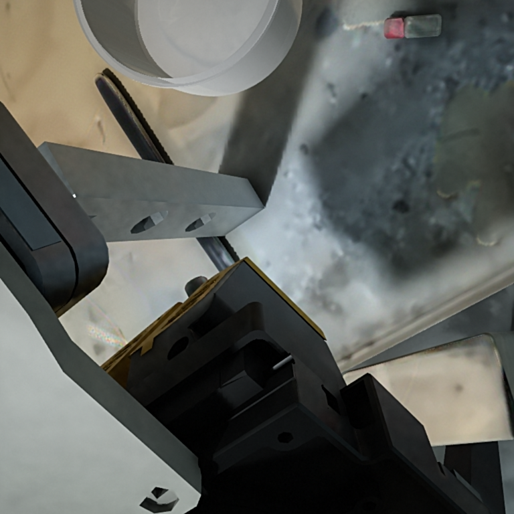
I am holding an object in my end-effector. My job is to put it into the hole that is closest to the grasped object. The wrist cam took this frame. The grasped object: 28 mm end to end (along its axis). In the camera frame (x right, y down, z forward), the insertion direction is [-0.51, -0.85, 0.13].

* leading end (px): [194, 281]
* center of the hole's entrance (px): [149, 222]
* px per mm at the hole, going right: 3.0
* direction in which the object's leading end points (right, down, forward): [-0.48, -0.82, 0.33]
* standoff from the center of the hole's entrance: 25 mm
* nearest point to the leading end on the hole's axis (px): [186, 286]
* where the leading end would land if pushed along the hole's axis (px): [157, 217]
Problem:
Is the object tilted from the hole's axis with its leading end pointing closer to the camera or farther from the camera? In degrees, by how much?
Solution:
farther, 11°
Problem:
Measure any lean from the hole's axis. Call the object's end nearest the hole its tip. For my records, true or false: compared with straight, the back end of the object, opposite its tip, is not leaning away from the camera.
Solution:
True
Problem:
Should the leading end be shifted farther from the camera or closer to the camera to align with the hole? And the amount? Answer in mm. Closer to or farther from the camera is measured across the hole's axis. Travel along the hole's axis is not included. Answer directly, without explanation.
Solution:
farther, 1 mm
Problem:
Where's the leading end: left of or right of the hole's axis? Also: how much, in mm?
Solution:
right, 3 mm
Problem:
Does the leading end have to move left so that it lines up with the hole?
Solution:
yes
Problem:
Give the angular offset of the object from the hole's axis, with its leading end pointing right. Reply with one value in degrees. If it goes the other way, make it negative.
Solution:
2
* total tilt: 11°
